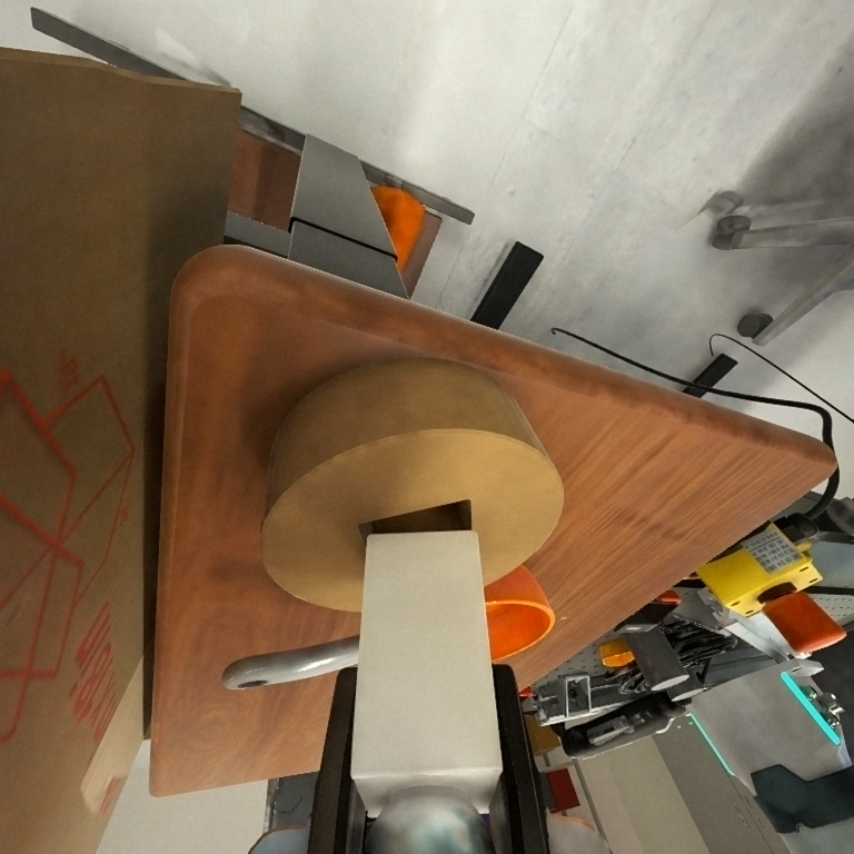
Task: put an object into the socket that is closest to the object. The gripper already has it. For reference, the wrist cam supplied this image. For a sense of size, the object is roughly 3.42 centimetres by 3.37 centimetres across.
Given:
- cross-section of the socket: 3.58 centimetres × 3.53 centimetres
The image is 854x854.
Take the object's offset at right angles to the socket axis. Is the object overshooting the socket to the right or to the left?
left
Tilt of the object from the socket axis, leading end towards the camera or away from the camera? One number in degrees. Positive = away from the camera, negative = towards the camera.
9
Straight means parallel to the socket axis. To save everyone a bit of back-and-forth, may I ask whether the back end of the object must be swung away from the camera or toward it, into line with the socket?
Away
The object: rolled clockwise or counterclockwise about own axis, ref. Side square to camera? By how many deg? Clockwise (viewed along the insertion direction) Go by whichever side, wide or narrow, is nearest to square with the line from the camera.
1° counterclockwise
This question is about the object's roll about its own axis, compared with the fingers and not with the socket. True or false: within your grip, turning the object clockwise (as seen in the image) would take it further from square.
False
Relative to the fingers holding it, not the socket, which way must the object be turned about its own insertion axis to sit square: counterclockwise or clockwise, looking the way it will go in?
Clockwise
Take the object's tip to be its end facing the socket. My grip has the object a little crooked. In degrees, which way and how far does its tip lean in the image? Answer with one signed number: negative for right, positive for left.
-9°
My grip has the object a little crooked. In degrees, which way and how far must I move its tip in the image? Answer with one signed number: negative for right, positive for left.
9°
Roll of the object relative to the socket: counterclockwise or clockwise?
Clockwise
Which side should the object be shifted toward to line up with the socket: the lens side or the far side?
the lens side
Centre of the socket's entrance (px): x=421, y=542
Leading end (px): x=424, y=566
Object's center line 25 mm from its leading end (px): x=425, y=642
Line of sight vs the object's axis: 53°
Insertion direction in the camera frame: [-0.20, -0.66, 0.73]
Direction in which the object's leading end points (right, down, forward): [-0.02, -0.56, 0.83]
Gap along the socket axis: 6 mm
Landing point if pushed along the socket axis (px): x=420, y=548
